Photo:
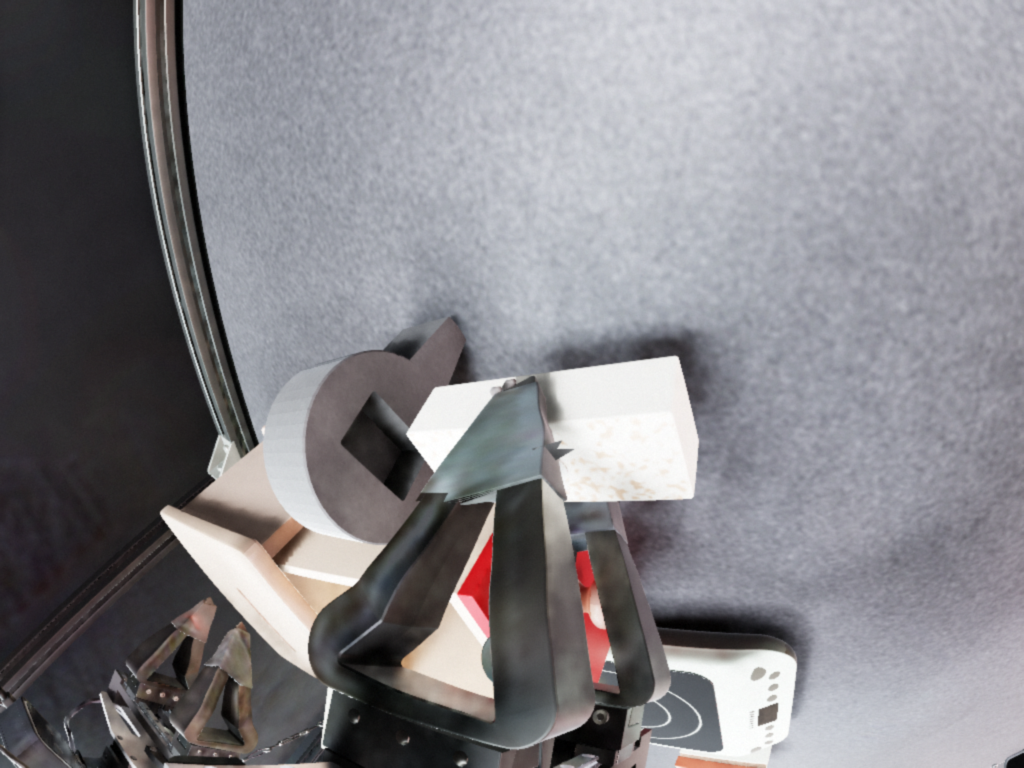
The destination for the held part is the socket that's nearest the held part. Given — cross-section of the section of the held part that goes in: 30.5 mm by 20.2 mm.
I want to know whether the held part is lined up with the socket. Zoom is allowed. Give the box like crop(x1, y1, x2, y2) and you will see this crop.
crop(250, 210, 790, 750)
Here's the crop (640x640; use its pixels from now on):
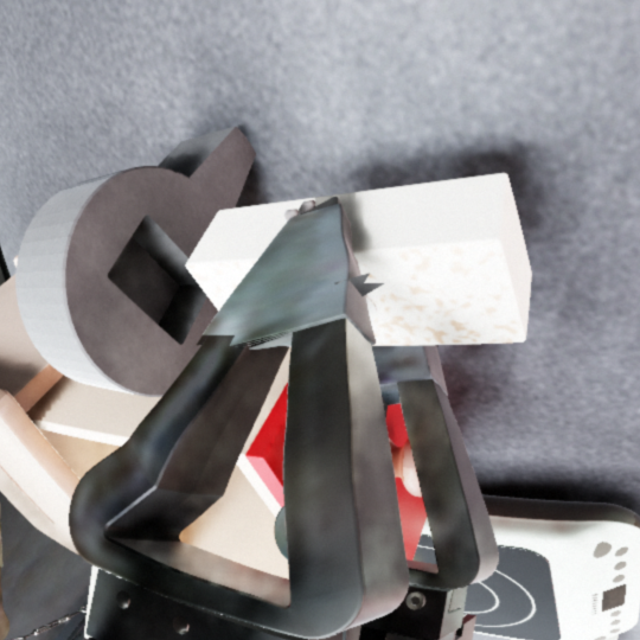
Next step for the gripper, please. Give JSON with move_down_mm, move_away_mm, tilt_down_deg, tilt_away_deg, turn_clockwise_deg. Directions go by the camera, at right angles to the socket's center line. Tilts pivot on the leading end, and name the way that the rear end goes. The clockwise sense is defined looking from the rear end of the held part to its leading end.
{"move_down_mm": 0.0, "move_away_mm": -0.6, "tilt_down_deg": 0, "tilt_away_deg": -6, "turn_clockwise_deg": -5}
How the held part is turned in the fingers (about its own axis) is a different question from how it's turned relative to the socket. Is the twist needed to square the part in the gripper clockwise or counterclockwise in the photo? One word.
counterclockwise
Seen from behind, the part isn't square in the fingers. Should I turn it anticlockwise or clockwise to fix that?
anticlockwise
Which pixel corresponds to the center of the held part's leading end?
x=230, y=278
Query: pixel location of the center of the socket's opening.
x=163, y=281
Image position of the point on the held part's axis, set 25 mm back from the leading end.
x=314, y=274
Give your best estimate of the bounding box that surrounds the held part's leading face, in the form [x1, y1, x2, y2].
[182, 208, 270, 345]
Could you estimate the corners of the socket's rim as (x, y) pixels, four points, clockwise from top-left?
x=146, y=212, x=213, y=284, x=181, y=346, x=106, y=276
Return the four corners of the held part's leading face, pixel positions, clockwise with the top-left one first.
x=218, y=208, x=270, y=288, x=243, y=345, x=182, y=265
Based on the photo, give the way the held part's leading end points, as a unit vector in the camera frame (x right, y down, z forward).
[-0.86, 0.11, 0.50]
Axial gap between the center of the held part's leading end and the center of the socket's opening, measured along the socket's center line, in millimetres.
26.3 mm
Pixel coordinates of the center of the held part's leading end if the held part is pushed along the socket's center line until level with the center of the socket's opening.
x=165, y=281
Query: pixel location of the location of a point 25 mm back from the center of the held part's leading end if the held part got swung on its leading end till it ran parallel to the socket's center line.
x=308, y=274
